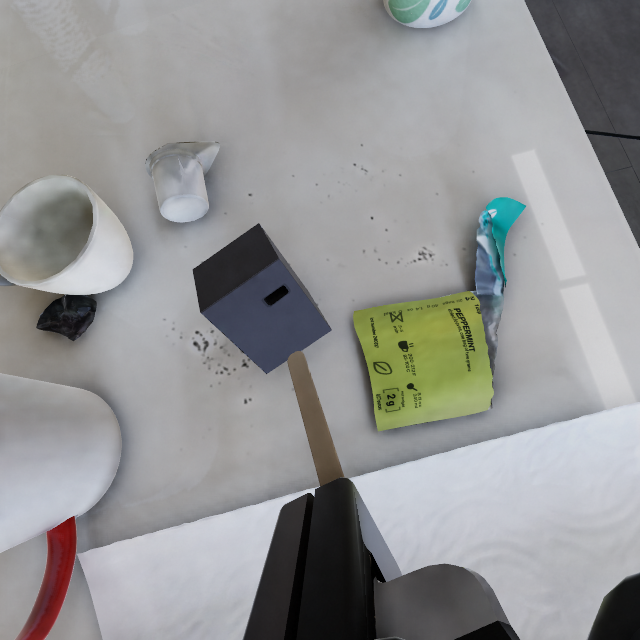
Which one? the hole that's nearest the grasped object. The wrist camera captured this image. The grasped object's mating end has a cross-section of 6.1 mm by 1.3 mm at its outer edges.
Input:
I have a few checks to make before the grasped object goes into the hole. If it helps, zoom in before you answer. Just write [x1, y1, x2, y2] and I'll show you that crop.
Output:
[150, 240, 370, 460]
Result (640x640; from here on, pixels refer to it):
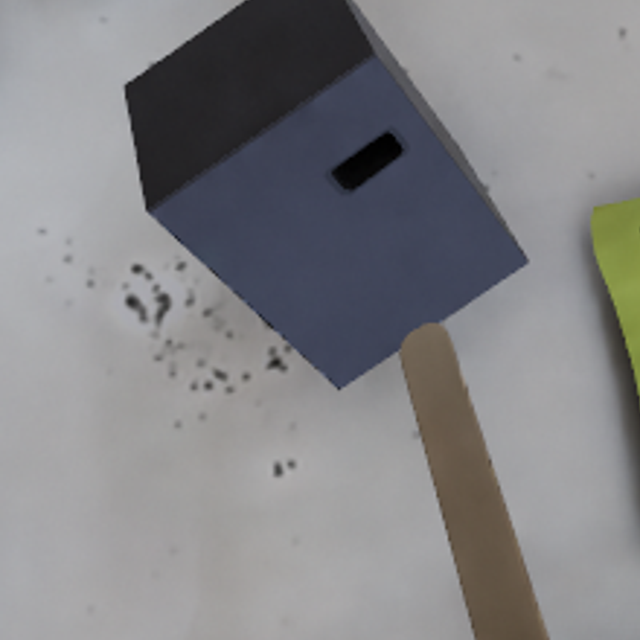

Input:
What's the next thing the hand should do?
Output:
Tilt the grasped object's rear end 5 degrees to the right and 2 degrees away from the viewer, pivoting on its leading end. Shift the grasped object 3 mm to the right. Then guide it straight in.

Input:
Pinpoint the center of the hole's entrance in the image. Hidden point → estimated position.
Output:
(368, 162)

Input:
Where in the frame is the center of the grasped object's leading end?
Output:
(420, 331)

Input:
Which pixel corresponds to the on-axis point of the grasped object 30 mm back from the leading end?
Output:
(486, 560)

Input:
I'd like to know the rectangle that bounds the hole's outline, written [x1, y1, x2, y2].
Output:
[332, 132, 402, 190]

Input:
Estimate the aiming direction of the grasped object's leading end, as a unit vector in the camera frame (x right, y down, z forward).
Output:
[-0.24, -0.58, 0.78]

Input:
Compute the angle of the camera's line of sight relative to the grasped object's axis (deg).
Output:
42 degrees

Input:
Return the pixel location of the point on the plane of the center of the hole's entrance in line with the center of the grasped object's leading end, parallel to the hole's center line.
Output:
(347, 168)

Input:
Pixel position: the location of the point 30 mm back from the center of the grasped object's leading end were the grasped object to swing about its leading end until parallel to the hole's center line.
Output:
(520, 554)
